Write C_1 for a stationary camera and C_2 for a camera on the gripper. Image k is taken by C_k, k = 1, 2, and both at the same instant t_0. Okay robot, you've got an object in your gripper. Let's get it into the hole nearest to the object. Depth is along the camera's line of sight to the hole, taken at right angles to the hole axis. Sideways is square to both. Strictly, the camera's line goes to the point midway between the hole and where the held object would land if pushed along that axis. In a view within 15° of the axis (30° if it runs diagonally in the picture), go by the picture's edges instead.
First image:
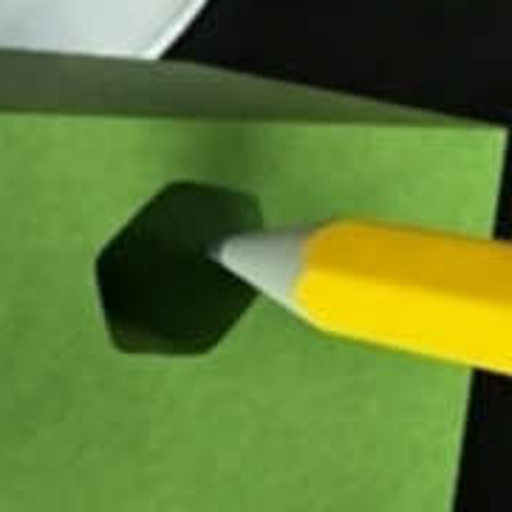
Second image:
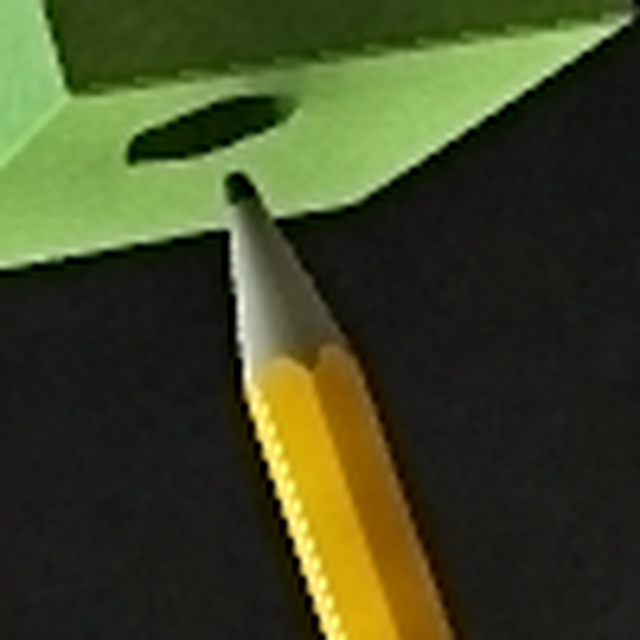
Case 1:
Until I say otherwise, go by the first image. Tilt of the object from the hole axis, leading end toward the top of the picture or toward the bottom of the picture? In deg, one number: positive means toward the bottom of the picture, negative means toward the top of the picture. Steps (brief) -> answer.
Leading end at (217,247)
20 mm back along its center line: (407,285)
If it were straight, that would be at (414,312)
The difference has a component of 23.0 px toward the top of the picture
At about 16.78 px/mm, that's 23.0 / 16.78 = 1.4 mm
Its tail end leans asin(1.4 / 20) = 4° that way, so its leading end points toward the bottom of the picture
Final answer: +4
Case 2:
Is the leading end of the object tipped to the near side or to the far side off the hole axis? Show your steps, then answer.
If it were straight, the object would be seen about 36° from end-on
It's seen about 33° from end-on
Its tail end leans 36 - 33 = 3° to the near side, so its leading end points to the far side
Final answer: far side
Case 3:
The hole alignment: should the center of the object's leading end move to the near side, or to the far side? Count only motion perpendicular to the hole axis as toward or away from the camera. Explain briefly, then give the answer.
The first image: leading end at (217,247), hole at (189,269)
The second image: leading end at (234,173), hole at (212,129)
Let g be the gap along the axis, d the offset away from the first image's camera, and s the offset downward in the first image
s ≈ -2.0 mm
In the first image it looks 0.9 mm out along the axis: 0.58 g + 0.81 d + 0.01 s = 0.9
In the second image it looks 3.3 mm out along the axis: 0.97 g + 0.19 d + 0.15 s = 3.3
Solving: g = 4.1 mm, d = -1.8 mm
Final answer: far side
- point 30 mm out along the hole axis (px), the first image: (488,373)
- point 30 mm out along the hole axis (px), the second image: (343,544)
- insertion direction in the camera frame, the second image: [-0.31, -0.92, 0.25]
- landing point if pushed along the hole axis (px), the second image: (217,117)
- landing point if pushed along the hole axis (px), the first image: (183,236)
